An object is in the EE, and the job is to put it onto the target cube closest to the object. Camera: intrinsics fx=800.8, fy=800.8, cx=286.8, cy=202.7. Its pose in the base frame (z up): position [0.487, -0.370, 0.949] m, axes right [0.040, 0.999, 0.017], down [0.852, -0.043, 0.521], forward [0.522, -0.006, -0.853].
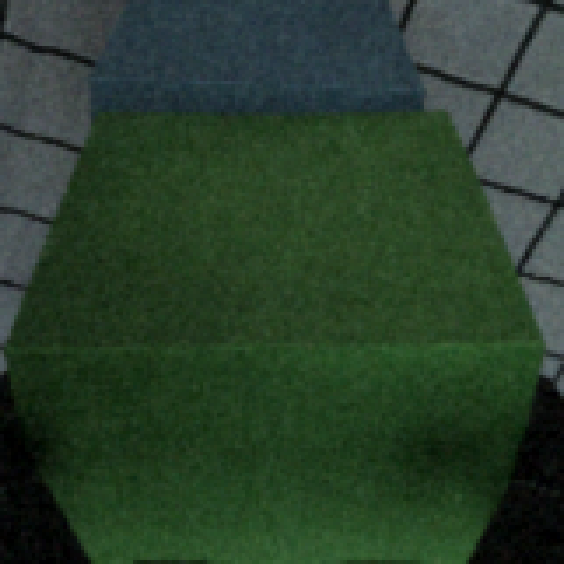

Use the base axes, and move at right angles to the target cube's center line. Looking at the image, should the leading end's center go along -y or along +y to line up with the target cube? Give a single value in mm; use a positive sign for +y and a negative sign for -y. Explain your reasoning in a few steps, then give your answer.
Move right ≈ -4.8 mm, along [0.07, 1.00, 0.00]
Move to the far side ≈ -3.2 mm, along [1.00, -0.07, 0.00]
y: -4.8 × 1.0 + -3.2 × -0.07 = -4.6 mm
Answer: -4.6
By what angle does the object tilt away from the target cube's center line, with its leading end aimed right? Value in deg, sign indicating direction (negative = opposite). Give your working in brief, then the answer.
Leading end at (273,247)
50 mm back along its center line: (276,413)
If it were straight, that would be at (274,409)
The difference has a component of 1.8 px right
At about 5.69 px/mm, that's 1.8 / 5.69 = 0.3 mm
Its back end leans asin(0.3 / 50) = 0° that way
Answer: 0
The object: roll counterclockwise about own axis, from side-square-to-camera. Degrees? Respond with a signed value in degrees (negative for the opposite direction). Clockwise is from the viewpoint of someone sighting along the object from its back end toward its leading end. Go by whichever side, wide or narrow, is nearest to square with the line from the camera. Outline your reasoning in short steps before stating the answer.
Across its leading end, its midline runs from (114,248) to (431,246)
Square to the camera, that would run from (114,249) to (431,244)
So it's rolled about 1° clockwise
Answer: -1
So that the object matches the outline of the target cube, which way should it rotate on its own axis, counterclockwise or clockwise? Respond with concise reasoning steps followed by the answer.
Across its leading end, its midline runs from (114,248) to (431,246)
Matched to the target cube, that would run from (114,244) to (431,250)
So it's rolled about 2° counterclockwise
Answer: Clockwise
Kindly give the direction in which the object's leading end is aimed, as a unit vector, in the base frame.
[-0.02, -0.01, -1.00]
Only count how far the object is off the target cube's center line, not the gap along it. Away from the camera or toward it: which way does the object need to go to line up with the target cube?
toward
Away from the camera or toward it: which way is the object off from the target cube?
away
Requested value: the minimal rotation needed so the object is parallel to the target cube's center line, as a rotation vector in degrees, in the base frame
[0, -1, 0]
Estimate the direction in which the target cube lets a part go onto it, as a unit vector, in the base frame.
[0.00, 0.00, -1.00]
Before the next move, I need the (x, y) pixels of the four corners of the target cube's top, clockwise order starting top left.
(81,77), (428,88), (390,352), (108,347)
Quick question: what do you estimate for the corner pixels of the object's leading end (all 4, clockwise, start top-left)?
(95,108), (449,107), (417,359), (130,362)
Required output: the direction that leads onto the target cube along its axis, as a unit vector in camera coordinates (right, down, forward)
[-0.02, -0.52, 0.85]
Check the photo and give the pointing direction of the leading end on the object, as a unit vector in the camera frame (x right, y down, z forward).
[-0.02, -0.54, 0.84]
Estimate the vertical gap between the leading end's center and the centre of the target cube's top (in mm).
2.1
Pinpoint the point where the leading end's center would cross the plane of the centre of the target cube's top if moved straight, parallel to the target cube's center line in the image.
(273,242)
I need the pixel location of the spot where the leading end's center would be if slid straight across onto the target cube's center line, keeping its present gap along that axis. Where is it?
(253,235)
